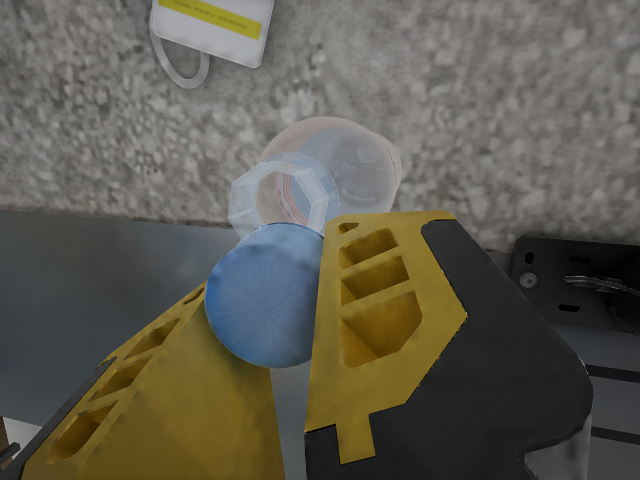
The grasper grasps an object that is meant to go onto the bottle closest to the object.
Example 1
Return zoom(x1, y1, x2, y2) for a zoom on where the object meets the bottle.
zoom(90, 130, 410, 450)
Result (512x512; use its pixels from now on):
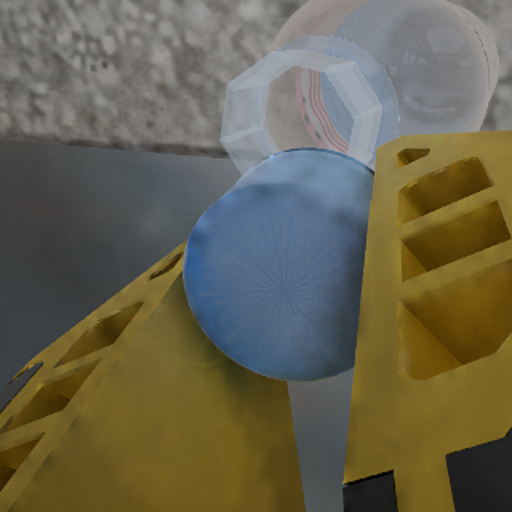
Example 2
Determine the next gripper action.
Swing the object's tail end 4 degrees left and 3 degrees up in the image, pivoting on its leading end. Shift the object 6.1 mm left and 17.6 mm up in the image. Then push it straight on.
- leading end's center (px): (317, 237)
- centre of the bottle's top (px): (289, 130)
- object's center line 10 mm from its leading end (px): (301, 263)
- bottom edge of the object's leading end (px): (320, 320)
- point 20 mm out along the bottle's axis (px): (235, 153)
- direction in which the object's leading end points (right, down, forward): [0.16, -0.29, 0.94]
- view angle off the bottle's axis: 24 degrees
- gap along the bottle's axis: 4.1 mm
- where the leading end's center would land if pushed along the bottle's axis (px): (324, 229)
